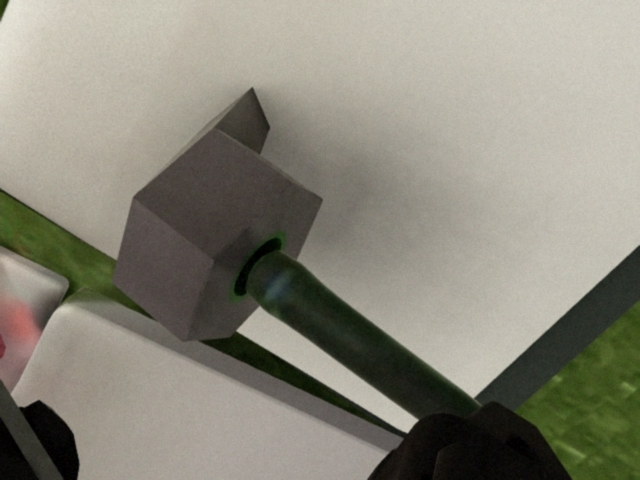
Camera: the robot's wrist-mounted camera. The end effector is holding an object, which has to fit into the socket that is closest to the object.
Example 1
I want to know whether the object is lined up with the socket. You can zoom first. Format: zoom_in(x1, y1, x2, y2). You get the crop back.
zoom_in(70, 150, 370, 450)
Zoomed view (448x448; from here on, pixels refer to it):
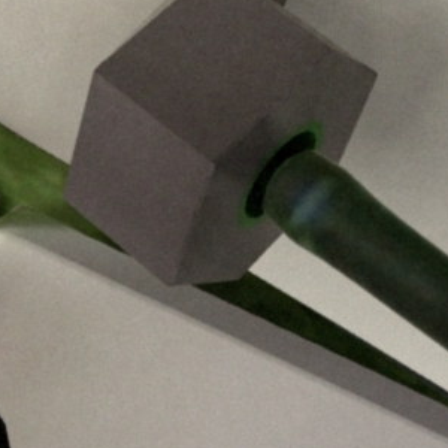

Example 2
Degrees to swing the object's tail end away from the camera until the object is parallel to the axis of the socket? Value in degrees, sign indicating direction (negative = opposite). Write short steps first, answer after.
Leading end at [280, 175]
30 mm back along its center line: [402, 268]
If it were straight, that would be at [401, 268]
The difference has a component of 0.4 px away from the camera
At about 1.01 px/mm, that's 0.4 / 1.01 = 0.4 mm
Its tail end leans asin(0.4 / 30) = 1° that way, so its leading end points toward the camera
Final answer: -1

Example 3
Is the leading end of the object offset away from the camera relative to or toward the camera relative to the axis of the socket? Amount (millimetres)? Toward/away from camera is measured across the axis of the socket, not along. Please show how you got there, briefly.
Leading end at [280, 175], socket at [281, 174]
Gap along the axis ≈ 2.8 mm
Pushed straight in, it lands at [269, 167]
Its miss has a component of 13.4 px toward the camera
Scale that way ≈ 1.69 px/mm
Offset = 13.4 / 1.69 = 7.9 mm
Final answer: toward, 7.9 mm
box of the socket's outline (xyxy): [245, 131, 315, 217]
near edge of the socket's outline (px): [266, 163]
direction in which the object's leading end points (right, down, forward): [-0.78, -0.56, 0.27]
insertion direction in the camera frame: [-0.78, -0.56, 0.28]
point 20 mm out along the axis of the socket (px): [357, 232]
